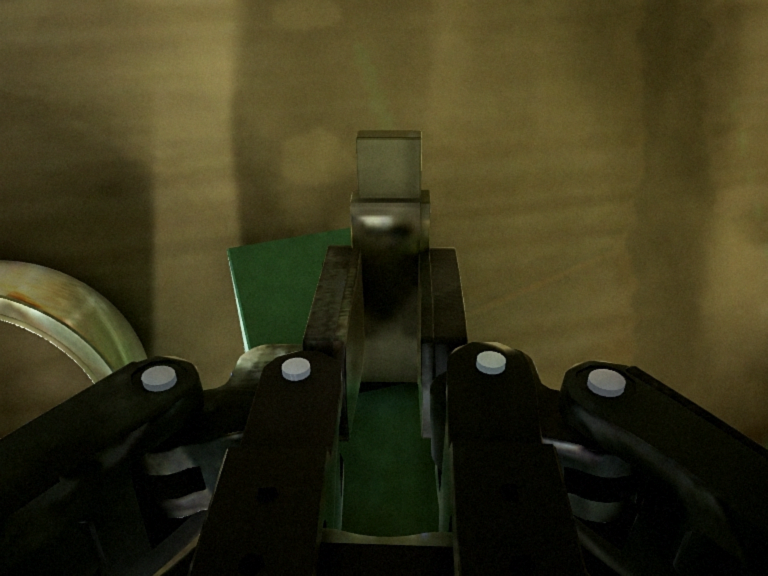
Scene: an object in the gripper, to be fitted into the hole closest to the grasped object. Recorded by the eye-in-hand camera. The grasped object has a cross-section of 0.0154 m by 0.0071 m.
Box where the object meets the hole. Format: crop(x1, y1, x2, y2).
crop(230, 100, 540, 410)
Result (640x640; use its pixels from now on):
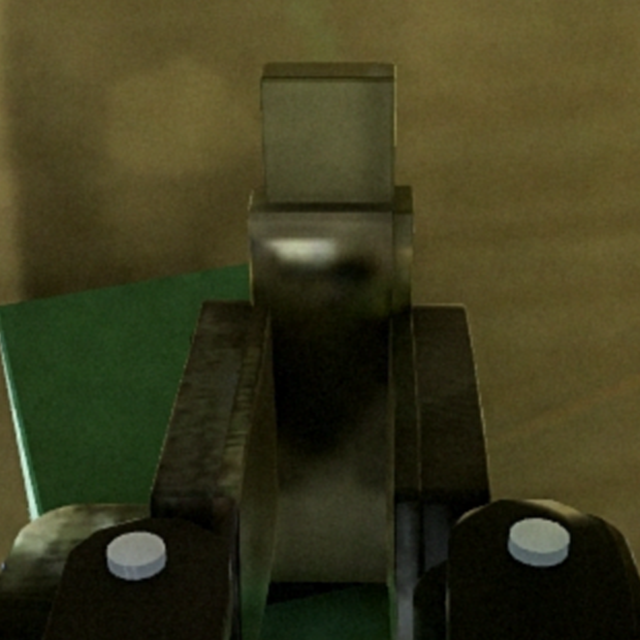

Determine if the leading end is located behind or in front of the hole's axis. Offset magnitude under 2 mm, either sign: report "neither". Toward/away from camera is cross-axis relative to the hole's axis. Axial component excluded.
neither

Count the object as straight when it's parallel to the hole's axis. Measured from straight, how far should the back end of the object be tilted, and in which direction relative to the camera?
7°, toward the camera

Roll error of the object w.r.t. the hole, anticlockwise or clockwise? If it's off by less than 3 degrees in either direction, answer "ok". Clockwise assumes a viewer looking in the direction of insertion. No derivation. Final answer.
clockwise

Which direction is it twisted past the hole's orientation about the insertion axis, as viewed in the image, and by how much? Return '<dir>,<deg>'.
clockwise,19

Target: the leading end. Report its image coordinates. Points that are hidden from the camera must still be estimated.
(334, 566)

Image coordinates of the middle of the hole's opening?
(318, 566)

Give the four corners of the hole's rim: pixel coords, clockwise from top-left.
(235, 557), (377, 525), (402, 576), (254, 610)

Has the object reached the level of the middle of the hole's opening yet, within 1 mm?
yes

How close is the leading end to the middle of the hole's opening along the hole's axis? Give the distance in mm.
0 mm

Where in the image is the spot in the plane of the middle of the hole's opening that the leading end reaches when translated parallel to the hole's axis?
(334, 569)

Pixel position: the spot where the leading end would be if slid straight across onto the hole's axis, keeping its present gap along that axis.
(318, 563)

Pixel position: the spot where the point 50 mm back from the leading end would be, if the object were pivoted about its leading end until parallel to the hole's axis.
(333, 161)
